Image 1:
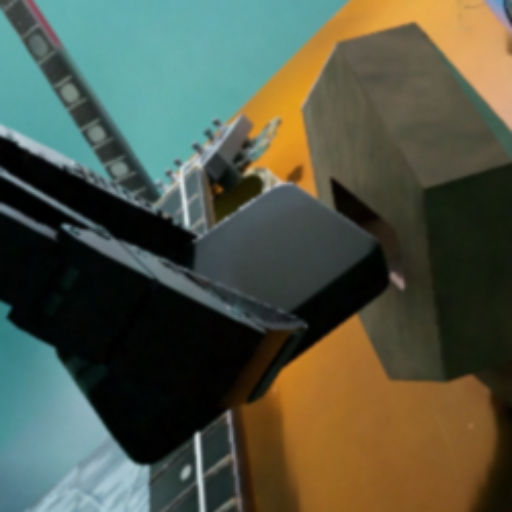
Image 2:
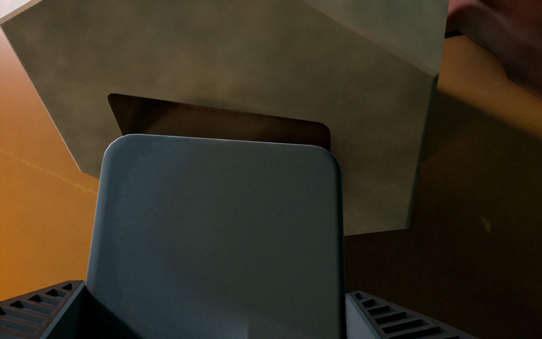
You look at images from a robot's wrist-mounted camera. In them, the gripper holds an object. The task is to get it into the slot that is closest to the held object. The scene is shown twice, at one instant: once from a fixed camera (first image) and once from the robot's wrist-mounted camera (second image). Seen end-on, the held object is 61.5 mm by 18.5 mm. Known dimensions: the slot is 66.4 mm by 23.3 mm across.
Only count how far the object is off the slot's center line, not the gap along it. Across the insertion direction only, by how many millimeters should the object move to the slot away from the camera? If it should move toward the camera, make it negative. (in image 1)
+8.4 mm
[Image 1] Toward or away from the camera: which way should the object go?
Away from the camera
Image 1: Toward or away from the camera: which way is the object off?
Toward the camera
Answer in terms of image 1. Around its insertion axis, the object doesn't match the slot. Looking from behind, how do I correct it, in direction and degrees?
Counter-clockwise by 13.0°
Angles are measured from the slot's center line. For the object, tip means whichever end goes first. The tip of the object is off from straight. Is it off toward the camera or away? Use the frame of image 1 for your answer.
away
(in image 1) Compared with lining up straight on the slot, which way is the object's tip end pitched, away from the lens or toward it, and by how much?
Away from the lens, 5.3°
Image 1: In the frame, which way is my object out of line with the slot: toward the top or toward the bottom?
top
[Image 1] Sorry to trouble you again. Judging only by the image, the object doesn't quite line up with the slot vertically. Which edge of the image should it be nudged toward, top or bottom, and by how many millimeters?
Bottom, 3.6 mm
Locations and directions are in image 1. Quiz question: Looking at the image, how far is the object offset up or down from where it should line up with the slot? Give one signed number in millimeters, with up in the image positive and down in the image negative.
+3.6 mm
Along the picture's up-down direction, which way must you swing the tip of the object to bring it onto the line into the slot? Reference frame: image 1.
Downward
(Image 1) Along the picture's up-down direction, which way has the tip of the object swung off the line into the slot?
Upward
